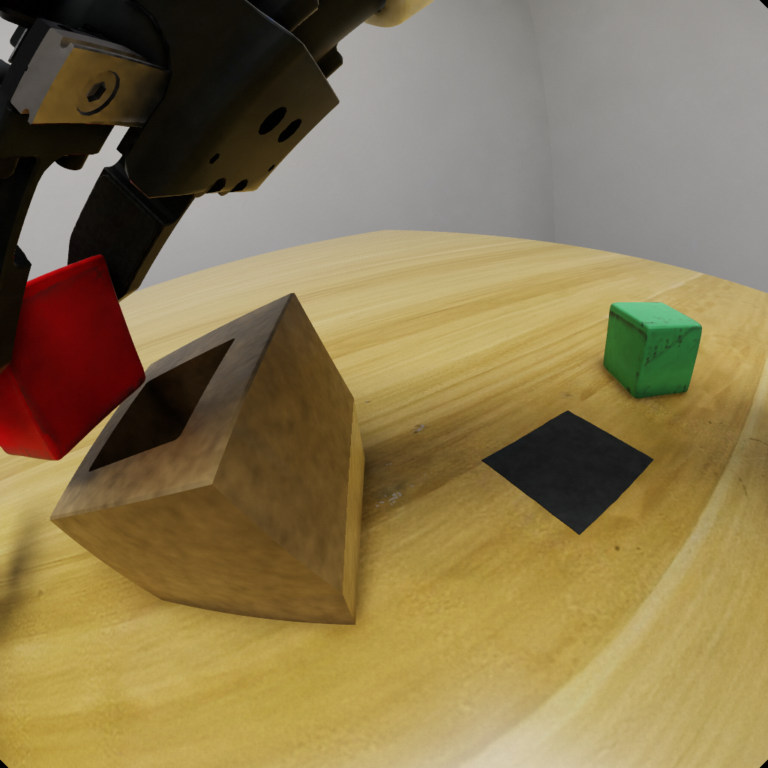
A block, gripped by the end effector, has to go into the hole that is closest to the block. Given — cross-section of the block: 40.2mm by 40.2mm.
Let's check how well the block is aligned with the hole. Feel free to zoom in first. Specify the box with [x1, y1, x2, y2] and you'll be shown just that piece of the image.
[0, 270, 390, 660]
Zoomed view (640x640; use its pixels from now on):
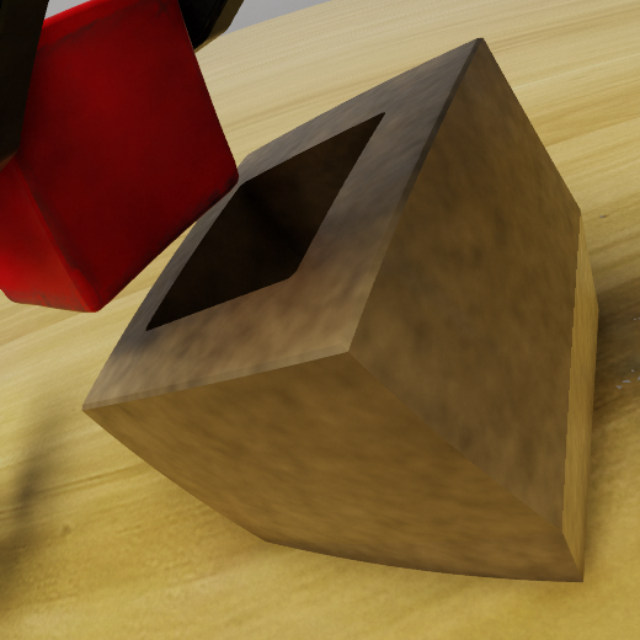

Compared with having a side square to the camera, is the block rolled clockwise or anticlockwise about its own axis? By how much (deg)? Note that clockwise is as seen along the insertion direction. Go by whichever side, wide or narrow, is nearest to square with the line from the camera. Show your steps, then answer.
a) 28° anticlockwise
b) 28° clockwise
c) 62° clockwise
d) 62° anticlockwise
Across its leading end, its midline runs from [45, 311] to [183, 189]
Square to the camera, that would run from [34, 301] to [204, 191]
So it's rolled about 28° anticlockwise
Answer: a

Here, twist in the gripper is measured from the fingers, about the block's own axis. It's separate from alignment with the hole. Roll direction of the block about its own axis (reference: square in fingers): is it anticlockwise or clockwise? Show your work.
Across its leading end, its midline runs from [45, 311] to [183, 189]
Square in the fingers, that would run from [49, 312] to [178, 190]
So it's rolled about 5° clockwise
Answer: Clockwise

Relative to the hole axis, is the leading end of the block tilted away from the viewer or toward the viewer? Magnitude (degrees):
Away, 6°

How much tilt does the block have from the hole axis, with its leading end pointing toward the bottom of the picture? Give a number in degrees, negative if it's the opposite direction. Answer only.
14

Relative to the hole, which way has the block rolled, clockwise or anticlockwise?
Clockwise

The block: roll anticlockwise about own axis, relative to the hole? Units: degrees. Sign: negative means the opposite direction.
-6

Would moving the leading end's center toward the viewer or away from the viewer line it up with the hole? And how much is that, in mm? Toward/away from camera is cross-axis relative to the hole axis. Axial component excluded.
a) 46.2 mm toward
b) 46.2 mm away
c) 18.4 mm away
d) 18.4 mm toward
d

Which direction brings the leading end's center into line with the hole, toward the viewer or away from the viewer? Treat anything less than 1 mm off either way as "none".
Toward
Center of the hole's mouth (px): [260, 218]
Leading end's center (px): [118, 244]
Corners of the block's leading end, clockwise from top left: [7, 305], [134, 196], [247, 180], [98, 318]
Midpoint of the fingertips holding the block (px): [41, 144]
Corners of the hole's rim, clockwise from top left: [241, 183], [387, 110], [293, 276], [143, 332]
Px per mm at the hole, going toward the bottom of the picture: 5.8
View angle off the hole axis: 74°
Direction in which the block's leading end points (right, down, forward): [0.16, 0.87, 0.47]
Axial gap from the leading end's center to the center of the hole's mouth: 11.1 mm
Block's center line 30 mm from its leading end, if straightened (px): [19, 115]
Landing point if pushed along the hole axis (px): [157, 287]
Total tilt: 15°
